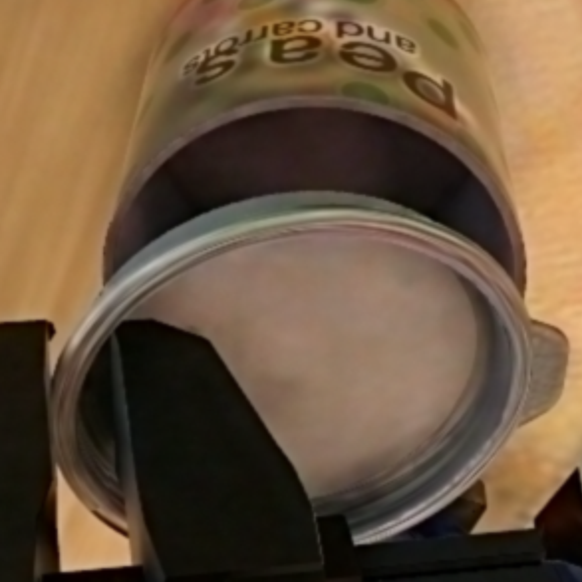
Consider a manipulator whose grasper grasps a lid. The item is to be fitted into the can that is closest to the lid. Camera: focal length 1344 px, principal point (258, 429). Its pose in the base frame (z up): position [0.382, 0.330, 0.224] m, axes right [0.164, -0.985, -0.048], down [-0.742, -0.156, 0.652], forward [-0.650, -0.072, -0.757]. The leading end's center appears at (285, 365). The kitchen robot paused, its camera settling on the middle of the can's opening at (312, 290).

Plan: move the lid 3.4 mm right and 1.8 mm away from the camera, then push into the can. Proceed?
No. Tilt the lid's rear end 12 degrees left and 6 degrees toward the camera, pivoting on its leading end. Then make that move, and slide it straight in.

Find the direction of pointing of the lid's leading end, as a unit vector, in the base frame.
[0.06, 0.22, -0.97]

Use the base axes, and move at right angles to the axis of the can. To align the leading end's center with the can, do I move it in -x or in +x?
-x

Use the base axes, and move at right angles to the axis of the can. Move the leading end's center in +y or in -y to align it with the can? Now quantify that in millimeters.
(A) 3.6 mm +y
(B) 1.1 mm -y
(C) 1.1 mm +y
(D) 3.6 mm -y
D

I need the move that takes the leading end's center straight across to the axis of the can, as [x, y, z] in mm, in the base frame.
[-1.2, -3.6, 0.0]
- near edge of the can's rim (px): (321, 106)
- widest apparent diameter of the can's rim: 401 px
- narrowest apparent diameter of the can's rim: 330 px
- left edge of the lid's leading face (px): (70, 388)

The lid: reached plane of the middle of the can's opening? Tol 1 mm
no
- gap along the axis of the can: 20.7 mm
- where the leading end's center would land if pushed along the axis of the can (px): (290, 279)
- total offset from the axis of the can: 3.8 mm
